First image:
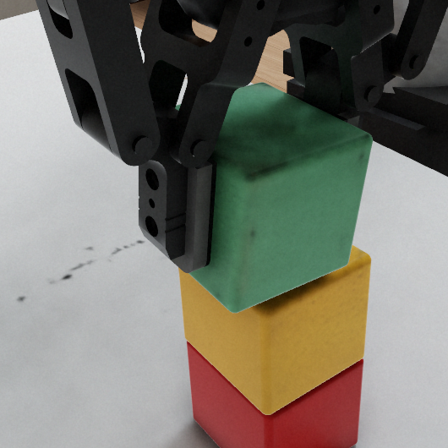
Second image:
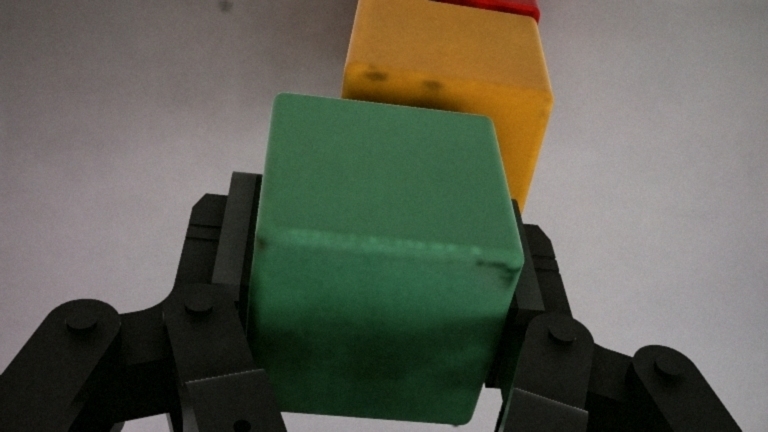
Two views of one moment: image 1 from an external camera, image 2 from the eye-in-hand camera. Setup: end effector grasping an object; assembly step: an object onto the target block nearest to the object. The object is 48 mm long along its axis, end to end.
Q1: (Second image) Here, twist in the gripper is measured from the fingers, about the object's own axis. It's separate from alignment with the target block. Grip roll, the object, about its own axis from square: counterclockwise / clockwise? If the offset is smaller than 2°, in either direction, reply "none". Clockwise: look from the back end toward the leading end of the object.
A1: none

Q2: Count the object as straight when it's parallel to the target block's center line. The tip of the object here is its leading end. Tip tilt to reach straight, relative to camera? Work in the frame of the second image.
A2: 4° away from the camera.

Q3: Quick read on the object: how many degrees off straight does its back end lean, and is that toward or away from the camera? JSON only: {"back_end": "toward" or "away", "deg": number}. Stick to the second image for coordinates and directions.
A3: {"back_end": "away", "deg": 4}

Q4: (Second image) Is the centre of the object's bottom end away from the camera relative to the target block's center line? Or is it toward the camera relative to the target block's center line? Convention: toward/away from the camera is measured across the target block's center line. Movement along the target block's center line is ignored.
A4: away

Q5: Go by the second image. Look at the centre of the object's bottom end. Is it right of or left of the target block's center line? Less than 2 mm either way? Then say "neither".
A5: left

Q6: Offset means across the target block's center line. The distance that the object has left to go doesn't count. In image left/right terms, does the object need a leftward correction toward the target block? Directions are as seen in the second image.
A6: No

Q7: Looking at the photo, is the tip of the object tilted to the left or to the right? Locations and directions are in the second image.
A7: To the left.

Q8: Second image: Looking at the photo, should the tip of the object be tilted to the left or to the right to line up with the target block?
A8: To the right.
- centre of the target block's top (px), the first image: (269, 247)
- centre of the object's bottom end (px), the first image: (242, 250)
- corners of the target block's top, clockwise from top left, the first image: (174, 242), (273, 195), (373, 254), (265, 313)
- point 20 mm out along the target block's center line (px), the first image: (269, 199)
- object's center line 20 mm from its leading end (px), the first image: (247, 199)
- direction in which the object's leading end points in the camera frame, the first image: [0.04, 0.88, 0.48]
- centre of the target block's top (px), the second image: (432, 171)
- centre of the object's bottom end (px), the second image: (369, 188)
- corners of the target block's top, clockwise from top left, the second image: (346, 65), (555, 98), (508, 264), (323, 236)
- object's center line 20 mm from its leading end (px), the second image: (371, 245)
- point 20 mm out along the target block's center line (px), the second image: (432, 220)
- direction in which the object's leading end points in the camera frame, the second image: [-0.03, -0.62, 0.78]
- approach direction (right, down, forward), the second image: [0.05, -0.57, 0.82]
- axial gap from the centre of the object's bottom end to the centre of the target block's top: 7.1 mm
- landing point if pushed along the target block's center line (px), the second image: (371, 172)
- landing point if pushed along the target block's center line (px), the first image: (243, 267)

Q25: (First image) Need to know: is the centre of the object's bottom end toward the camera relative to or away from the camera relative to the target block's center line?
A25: toward

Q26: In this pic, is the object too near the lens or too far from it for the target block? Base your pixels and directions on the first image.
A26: Too near
